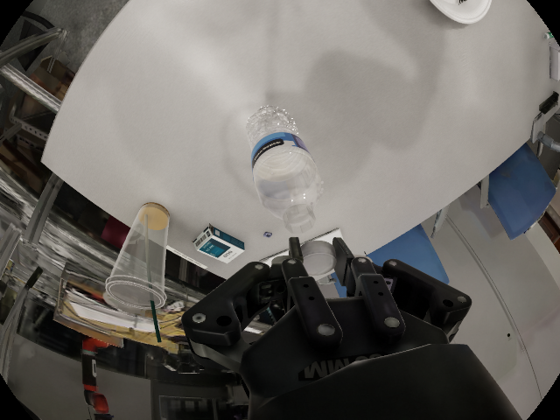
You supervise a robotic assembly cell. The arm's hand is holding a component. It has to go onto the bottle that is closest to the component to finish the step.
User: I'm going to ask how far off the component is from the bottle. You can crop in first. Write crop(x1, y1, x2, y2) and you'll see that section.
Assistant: crop(260, 170, 360, 270)
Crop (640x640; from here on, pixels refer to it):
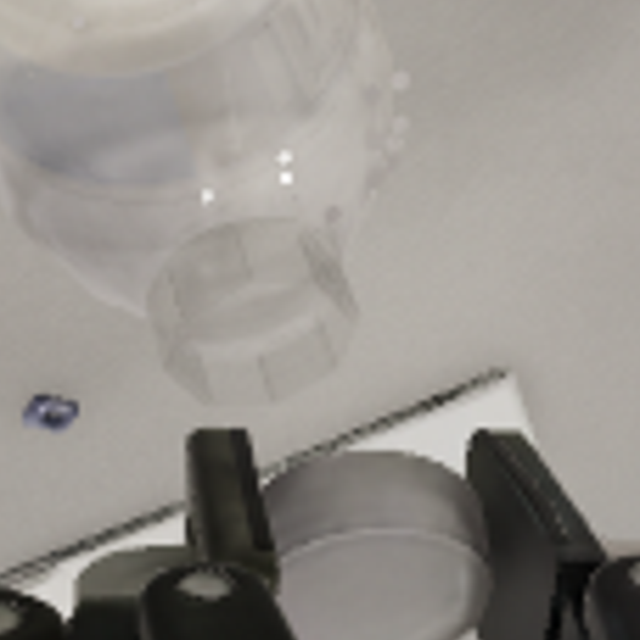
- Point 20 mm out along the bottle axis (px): (303, 475)
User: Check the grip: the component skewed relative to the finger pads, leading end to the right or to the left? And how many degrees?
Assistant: 0 deg
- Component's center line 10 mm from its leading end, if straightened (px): (379, 596)
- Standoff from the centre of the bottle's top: 1.93 cm
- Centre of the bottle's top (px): (262, 343)
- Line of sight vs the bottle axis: 50 deg
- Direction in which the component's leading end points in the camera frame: [0.00, -0.65, 0.76]
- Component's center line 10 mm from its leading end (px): (366, 594)
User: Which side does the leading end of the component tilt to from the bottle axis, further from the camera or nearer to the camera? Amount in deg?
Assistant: Further, 6 deg
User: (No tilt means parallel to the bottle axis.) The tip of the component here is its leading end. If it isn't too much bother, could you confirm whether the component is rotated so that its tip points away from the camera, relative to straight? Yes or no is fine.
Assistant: Yes
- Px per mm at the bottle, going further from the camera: 5.4
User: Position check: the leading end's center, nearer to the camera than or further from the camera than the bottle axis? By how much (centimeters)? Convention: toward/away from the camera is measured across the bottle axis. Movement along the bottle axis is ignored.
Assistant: Further, 1.47 cm
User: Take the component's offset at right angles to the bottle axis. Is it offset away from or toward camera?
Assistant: Away
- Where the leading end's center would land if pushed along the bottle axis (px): (316, 404)
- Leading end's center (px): (357, 526)
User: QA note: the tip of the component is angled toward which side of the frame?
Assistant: Right
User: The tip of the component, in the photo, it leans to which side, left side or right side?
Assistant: right
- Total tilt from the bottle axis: 10 deg
